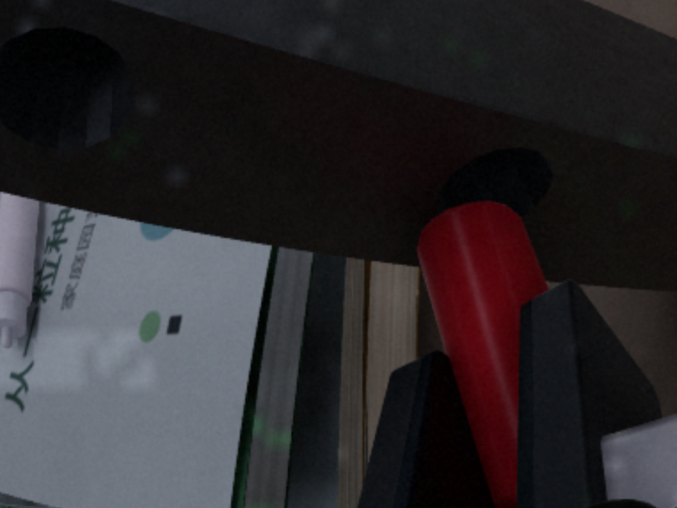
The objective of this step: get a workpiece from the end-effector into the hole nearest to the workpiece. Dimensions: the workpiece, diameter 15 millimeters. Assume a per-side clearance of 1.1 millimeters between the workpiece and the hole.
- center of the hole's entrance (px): [496, 191]
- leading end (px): [467, 230]
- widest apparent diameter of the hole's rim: 121 px
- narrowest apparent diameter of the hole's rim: 73 px
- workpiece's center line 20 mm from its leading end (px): [509, 355]
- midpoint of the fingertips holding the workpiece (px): [526, 384]
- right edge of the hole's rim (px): [552, 167]
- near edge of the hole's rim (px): [481, 154]
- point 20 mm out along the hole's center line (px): [547, 305]
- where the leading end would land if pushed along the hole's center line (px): [458, 207]
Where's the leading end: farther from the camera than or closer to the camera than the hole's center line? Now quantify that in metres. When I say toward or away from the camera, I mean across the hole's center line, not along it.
0.0000 m
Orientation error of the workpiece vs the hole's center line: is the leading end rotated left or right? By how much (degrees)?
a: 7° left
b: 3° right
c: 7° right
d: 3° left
b
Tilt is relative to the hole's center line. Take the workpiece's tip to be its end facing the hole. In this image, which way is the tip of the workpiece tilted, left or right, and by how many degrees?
Right, 3 degrees
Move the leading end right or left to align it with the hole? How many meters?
right, 0.0058 m
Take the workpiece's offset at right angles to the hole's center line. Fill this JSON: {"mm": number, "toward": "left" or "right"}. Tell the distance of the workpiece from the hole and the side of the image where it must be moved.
{"mm": 5.8, "toward": "right"}
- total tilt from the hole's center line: 3°
